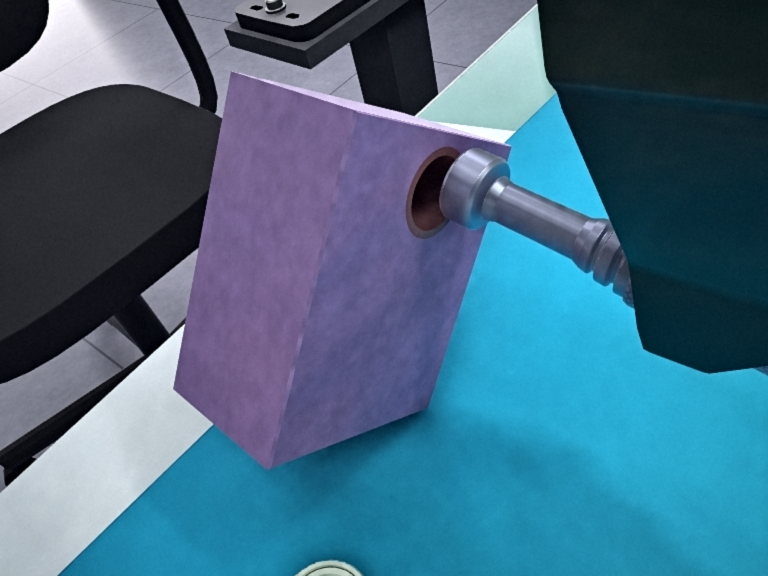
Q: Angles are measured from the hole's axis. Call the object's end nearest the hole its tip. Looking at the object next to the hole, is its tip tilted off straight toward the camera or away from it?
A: Its tip is tilted off toward the camera.
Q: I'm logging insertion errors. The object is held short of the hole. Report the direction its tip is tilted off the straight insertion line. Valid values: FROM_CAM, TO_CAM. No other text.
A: TO_CAM
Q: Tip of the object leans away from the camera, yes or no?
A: No
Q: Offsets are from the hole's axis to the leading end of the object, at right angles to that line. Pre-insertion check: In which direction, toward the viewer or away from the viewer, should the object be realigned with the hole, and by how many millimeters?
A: Toward the viewer, 3.7 mm
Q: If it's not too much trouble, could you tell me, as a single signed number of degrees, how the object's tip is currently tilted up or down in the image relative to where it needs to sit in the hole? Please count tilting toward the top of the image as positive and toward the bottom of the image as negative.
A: +4°
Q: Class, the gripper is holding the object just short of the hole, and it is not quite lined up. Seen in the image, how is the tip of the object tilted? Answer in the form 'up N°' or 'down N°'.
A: up 4°
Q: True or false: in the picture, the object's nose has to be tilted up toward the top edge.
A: False
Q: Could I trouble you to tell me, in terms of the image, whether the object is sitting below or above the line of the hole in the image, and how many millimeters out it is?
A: Above, 4.3 mm
